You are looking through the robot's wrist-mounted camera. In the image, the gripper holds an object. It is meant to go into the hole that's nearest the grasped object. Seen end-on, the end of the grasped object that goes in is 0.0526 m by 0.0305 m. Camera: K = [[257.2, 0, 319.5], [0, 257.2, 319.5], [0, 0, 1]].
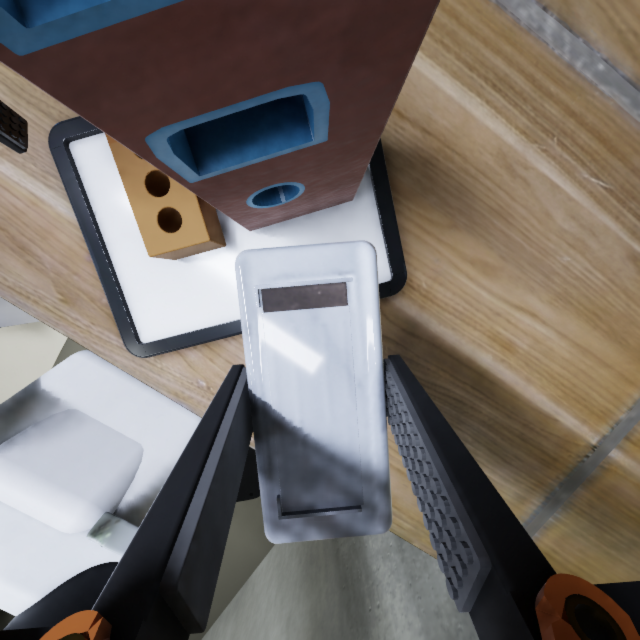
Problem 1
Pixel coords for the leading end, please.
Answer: [305, 247]

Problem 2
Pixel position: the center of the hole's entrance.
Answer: [246, 139]

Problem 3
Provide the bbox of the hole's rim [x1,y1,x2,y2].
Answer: [169, 95, 314, 175]

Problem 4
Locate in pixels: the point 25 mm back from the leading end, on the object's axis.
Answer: [310, 311]

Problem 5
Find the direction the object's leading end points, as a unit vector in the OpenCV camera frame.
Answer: [-0.09, -0.99, -0.10]

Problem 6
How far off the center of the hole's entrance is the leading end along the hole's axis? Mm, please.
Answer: 45.9 mm

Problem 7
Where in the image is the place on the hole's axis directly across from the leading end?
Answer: [281, 256]

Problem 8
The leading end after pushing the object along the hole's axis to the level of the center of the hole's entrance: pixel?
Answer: [268, 119]

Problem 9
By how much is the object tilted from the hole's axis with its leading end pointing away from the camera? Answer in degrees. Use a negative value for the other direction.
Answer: +3

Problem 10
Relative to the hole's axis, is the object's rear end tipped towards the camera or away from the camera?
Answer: Towards

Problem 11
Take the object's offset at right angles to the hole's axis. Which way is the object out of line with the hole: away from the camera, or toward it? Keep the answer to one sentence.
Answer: It is out of line toward the camera.

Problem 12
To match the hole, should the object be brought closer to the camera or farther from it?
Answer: Farther

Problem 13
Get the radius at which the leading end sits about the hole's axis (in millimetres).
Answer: 12.8
